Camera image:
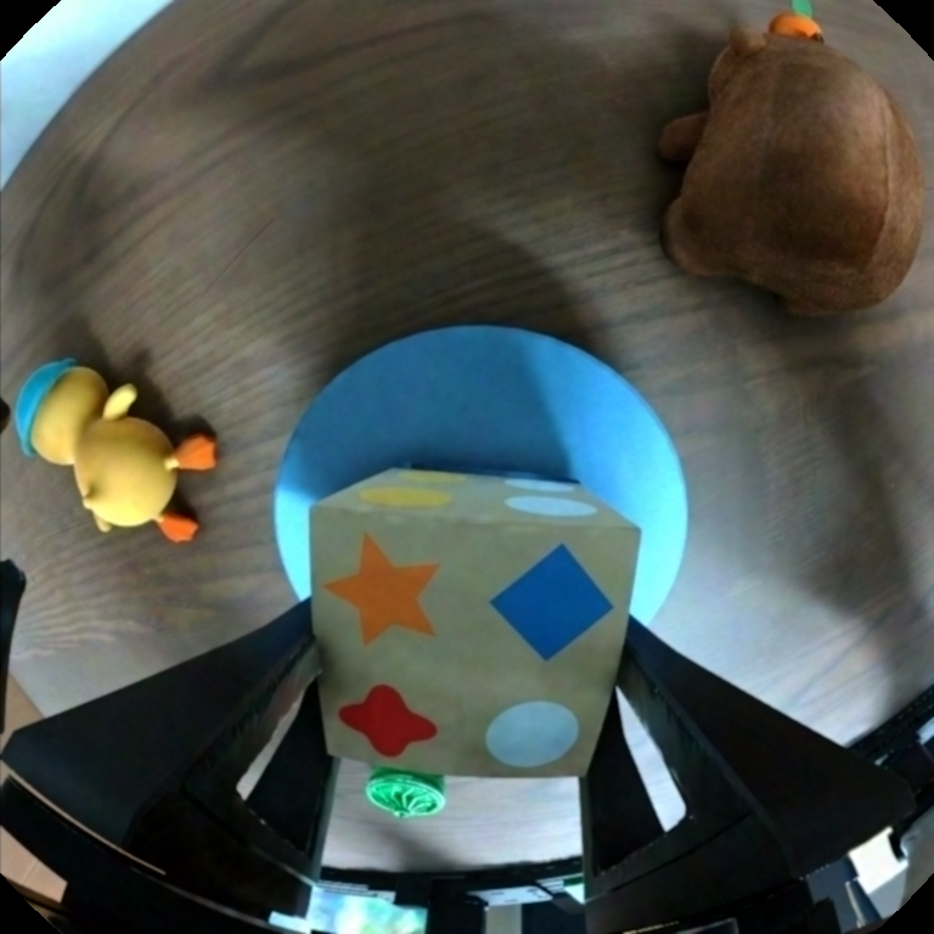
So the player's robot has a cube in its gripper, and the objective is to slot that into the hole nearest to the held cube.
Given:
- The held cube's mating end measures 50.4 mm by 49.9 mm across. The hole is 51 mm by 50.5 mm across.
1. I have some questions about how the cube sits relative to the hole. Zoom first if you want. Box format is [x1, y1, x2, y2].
[210, 350, 750, 890]
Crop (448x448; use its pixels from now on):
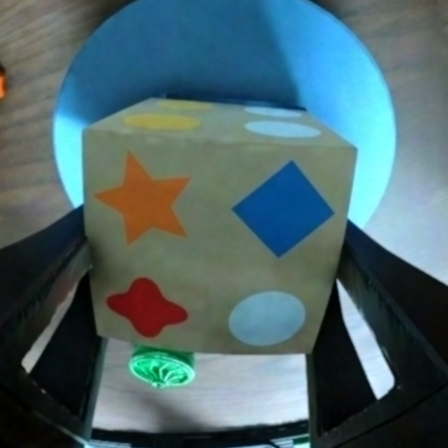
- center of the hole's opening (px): [221, 170]
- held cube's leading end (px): [220, 179]
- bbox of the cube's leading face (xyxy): [144, 96, 305, 250]
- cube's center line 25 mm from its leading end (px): [217, 212]
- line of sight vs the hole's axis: 30 degrees
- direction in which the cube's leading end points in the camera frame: [0.05, -0.11, 0.99]
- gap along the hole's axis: 7 mm
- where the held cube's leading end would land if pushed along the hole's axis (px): [221, 168]

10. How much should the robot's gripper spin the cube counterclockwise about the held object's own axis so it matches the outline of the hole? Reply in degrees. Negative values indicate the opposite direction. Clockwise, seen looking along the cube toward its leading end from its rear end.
-1

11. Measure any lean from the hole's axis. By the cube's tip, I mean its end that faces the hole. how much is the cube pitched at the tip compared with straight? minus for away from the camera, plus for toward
-12°

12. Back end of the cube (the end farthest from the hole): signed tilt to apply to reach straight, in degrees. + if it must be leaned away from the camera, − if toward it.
12°

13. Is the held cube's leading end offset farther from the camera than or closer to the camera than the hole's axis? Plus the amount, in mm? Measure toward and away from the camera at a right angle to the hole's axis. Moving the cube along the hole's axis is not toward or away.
1 mm closer
